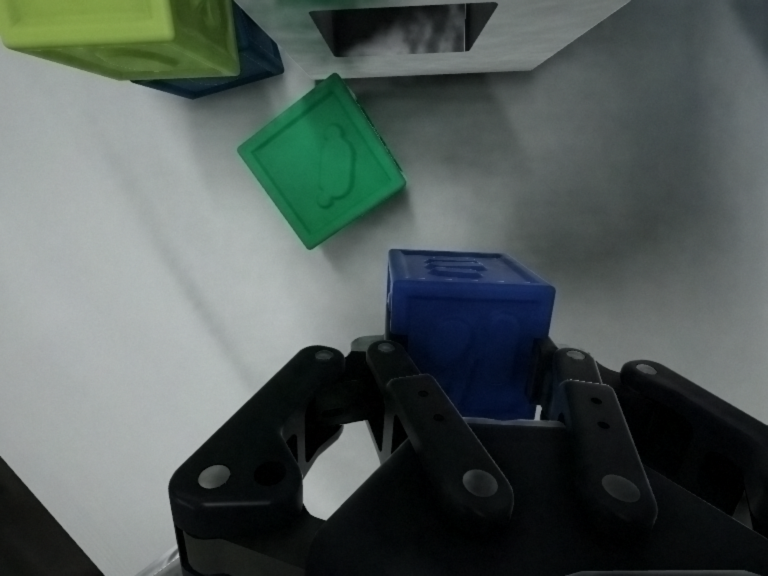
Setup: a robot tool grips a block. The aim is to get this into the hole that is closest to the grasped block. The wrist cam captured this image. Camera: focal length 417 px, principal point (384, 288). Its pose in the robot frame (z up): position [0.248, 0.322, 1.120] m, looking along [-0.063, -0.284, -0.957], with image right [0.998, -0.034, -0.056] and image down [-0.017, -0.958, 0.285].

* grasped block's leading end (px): (460, 264)
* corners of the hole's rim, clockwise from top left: (307, 11), (500, 1), (468, 51), (334, 57)
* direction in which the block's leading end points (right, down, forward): [0.05, -0.96, -0.29]
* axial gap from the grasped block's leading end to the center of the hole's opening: 81 mm
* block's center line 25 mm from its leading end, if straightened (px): (459, 325)
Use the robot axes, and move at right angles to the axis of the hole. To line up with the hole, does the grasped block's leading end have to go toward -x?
yes
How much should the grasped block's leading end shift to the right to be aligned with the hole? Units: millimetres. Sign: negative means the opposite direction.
-21
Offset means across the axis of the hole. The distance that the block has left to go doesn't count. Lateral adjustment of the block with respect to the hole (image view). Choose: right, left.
Left
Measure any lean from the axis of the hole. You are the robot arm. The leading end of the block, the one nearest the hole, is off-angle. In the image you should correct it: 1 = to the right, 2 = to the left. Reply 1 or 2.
2
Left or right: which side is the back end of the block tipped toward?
Left
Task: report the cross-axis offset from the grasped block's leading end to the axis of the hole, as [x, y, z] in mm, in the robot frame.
[-20.7, 0.0, -7.6]
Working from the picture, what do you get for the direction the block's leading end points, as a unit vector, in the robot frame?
[0.08, 1.00, 0.00]
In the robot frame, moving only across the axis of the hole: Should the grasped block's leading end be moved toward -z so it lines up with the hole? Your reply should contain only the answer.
yes
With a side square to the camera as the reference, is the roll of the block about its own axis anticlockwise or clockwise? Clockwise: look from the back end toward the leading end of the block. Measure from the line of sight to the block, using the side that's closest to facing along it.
clockwise
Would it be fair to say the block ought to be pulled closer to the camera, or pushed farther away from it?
pushed
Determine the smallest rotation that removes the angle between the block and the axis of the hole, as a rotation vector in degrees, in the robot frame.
[0, 0, 5]
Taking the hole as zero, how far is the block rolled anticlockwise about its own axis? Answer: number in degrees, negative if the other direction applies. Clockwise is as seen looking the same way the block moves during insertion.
-3
